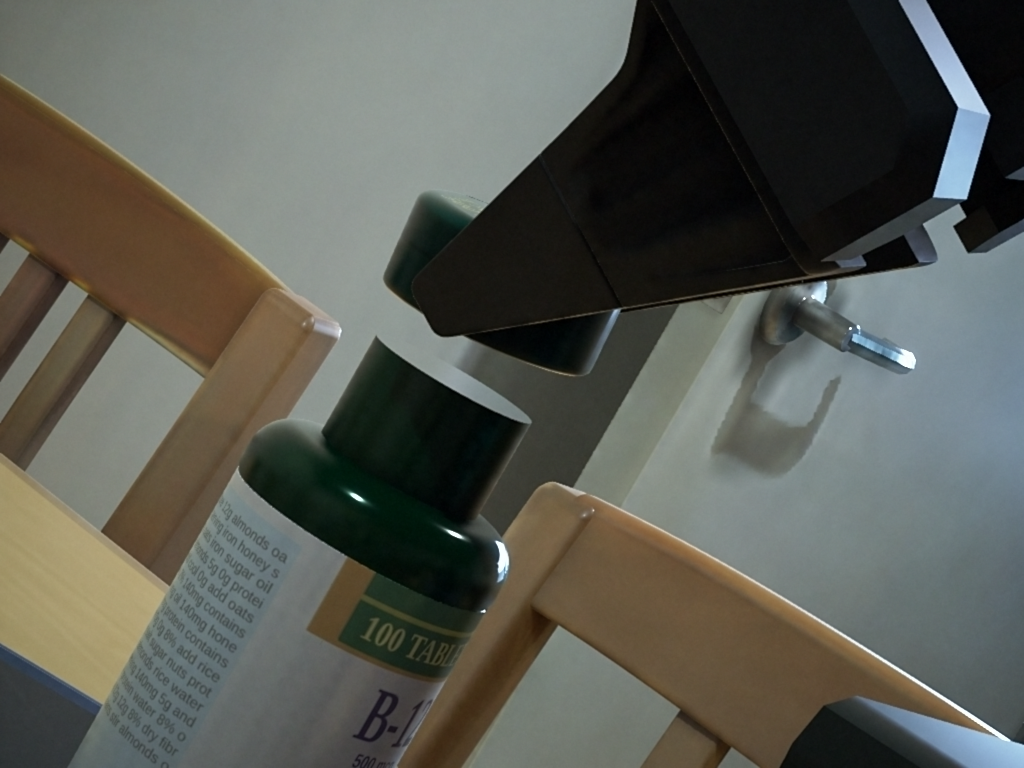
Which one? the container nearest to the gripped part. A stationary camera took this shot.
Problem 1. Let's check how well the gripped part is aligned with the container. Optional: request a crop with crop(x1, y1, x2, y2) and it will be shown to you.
crop(320, 200, 660, 540)
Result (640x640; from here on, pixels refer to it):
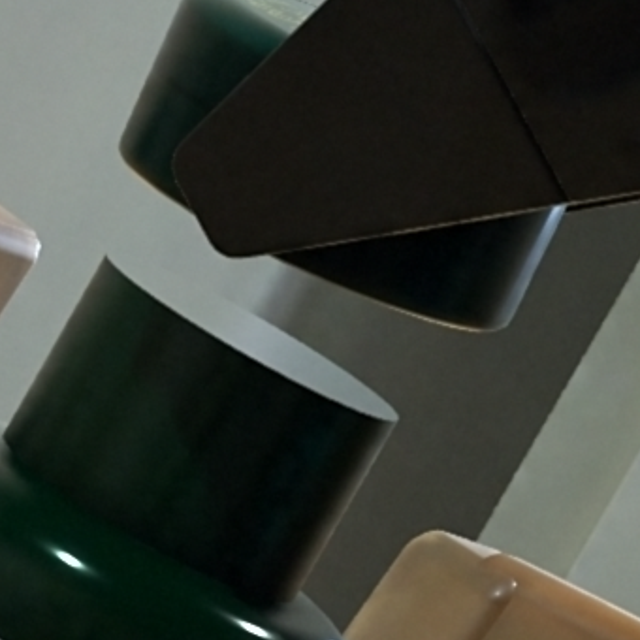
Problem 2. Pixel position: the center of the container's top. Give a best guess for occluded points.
(252, 335)
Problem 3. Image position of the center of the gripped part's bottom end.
(311, 239)
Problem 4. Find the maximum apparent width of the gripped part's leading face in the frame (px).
429 px
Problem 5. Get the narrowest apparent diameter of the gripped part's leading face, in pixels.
66 px
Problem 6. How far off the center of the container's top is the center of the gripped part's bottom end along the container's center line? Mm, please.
10 mm
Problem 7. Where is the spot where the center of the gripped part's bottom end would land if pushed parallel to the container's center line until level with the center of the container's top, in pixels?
(255, 337)
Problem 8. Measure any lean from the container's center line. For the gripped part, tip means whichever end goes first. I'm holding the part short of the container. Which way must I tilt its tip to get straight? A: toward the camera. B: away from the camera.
A
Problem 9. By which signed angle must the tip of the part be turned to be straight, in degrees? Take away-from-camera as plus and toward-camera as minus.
-3°
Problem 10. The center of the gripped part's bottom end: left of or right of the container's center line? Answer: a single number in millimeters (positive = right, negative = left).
0
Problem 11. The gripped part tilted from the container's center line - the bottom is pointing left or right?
right
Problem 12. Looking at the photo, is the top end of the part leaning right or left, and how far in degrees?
Left, 5°
